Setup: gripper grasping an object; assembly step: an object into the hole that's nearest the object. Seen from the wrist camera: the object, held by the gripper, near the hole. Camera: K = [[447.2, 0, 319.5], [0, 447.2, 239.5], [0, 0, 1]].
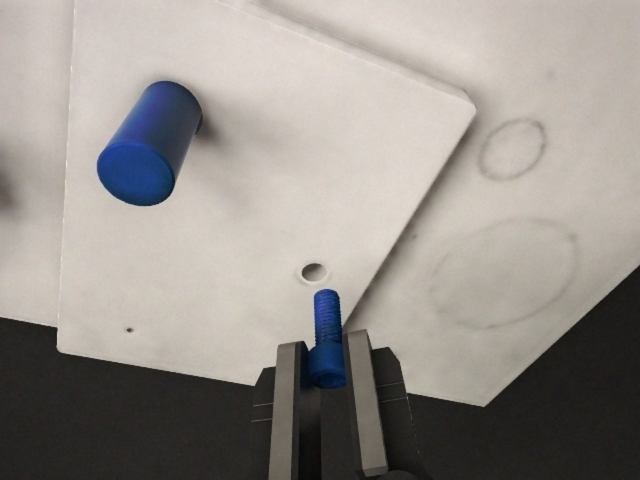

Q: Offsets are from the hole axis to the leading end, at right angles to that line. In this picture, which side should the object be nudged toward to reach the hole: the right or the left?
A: It should be nudged toward the left.
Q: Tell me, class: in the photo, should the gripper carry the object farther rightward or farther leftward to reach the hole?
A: It should carry it farther leftward.
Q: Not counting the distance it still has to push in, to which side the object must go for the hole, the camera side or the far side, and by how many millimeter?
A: To the far side, 8.2 mm.
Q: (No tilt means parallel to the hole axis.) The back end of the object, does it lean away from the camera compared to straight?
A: Yes
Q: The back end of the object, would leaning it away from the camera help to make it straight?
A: No
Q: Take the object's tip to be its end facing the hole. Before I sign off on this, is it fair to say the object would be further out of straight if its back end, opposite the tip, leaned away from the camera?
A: Yes
